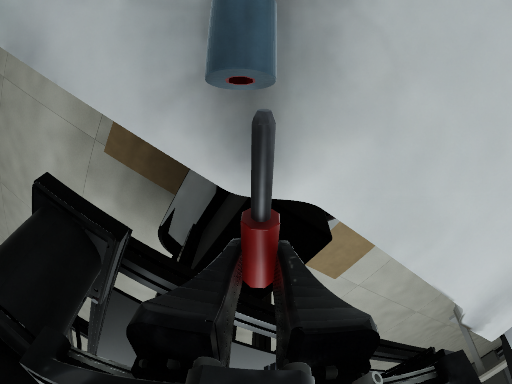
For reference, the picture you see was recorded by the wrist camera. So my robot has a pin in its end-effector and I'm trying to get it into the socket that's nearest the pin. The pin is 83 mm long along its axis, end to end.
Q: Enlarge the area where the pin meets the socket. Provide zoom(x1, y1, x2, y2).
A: zoom(200, 20, 390, 210)
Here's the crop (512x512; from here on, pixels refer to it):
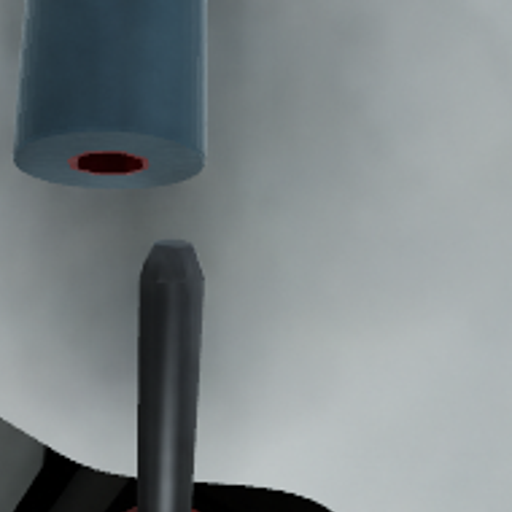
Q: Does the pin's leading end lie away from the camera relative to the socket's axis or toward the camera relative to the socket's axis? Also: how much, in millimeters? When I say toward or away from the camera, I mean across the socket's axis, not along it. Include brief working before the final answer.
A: Leading end at (173, 242), socket at (108, 163)
Gap along the axis ≈ 11.4 mm
Pushed straight in, it lands at (175, 156)
Its miss has a component of 9.7 px toward the camera
Scale that way ≈ 2.41 px/mm
Offset = 9.7 / 2.41 = 4.0 mm
=> toward, 4.0 mm
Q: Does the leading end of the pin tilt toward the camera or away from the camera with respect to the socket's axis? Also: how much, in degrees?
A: toward, 24°
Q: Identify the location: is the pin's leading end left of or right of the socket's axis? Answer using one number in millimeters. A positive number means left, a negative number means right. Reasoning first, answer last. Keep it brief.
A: Leading end at (173, 242), socket at (108, 163)
Gap along the axis ≈ 11.4 mm
Pushed straight in, it lands at (175, 156)
Its miss has a component of 66.2 px right
Scale that way ≈ 7.85 px/mm
Offset = 66.2 / 7.85 = 8.4 mm
=> -8.4
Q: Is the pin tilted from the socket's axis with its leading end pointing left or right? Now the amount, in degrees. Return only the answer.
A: left, 1°
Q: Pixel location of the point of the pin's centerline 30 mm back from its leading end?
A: (166, 452)
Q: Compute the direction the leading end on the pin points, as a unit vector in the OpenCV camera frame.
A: [0.02, -0.85, -0.53]
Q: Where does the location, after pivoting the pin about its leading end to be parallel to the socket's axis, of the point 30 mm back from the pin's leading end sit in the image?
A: (166, 485)
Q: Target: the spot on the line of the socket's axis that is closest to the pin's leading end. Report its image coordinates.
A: (105, 247)
